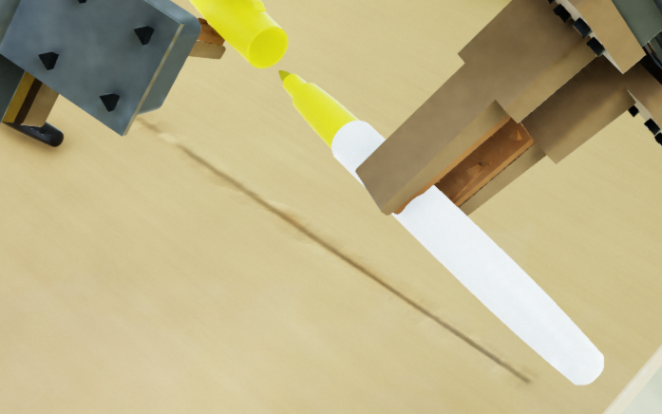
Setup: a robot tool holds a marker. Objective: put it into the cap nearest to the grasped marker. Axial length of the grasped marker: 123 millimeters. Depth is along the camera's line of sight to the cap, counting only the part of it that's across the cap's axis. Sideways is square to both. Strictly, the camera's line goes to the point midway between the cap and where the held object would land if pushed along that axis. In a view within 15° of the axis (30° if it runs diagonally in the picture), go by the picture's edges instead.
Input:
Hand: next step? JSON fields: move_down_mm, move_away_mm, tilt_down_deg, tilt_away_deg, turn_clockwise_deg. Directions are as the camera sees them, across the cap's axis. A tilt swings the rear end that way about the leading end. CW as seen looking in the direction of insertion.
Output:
{"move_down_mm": -2.3, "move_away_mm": -6.0, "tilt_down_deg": 0, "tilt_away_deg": 0, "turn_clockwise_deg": 0}

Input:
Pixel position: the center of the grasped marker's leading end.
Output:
(280, 71)

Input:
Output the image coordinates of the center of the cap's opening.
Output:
(267, 47)

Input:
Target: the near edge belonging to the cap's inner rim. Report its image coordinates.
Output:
(256, 36)

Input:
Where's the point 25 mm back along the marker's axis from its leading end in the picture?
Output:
(327, 117)

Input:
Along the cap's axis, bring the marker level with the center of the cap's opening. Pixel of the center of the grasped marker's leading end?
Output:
(273, 64)

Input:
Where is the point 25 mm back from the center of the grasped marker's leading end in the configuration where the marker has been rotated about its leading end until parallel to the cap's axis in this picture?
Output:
(326, 117)

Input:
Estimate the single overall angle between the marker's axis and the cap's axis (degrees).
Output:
0.6
